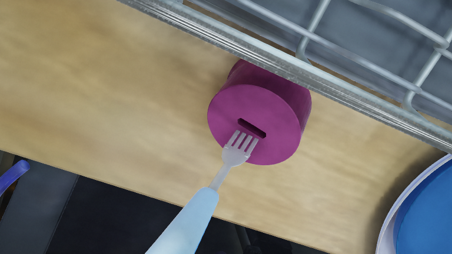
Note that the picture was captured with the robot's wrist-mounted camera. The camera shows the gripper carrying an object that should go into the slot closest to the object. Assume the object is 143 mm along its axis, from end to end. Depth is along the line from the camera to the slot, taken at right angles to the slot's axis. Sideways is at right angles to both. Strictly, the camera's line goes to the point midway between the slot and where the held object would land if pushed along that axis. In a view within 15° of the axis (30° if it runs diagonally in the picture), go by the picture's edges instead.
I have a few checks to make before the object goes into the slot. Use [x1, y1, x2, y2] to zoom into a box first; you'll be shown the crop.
[190, 80, 310, 200]
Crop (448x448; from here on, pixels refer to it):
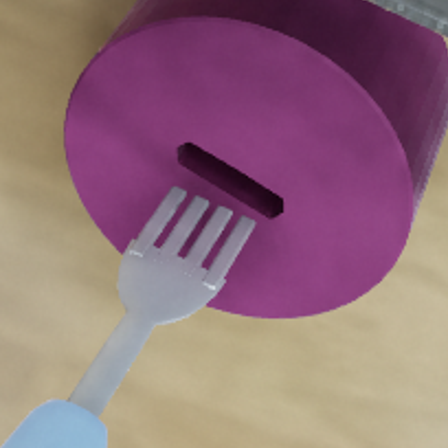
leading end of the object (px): (214, 204)
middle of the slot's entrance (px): (230, 180)
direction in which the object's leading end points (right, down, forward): [0.43, -0.60, 0.67]
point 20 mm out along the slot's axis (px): (194, 244)
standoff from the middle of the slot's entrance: 2.4 mm
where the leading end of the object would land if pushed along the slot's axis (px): (218, 196)
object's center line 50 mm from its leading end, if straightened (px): (114, 384)
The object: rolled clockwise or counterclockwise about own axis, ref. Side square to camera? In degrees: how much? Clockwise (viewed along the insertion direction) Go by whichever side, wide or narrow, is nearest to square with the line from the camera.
counterclockwise, 13°
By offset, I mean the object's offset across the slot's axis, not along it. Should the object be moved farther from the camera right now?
No
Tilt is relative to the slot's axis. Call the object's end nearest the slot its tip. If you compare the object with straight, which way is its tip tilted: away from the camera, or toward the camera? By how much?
Toward the camera, 5 degrees
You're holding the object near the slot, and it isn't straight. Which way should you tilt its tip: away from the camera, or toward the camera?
away
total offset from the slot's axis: 5.1 mm
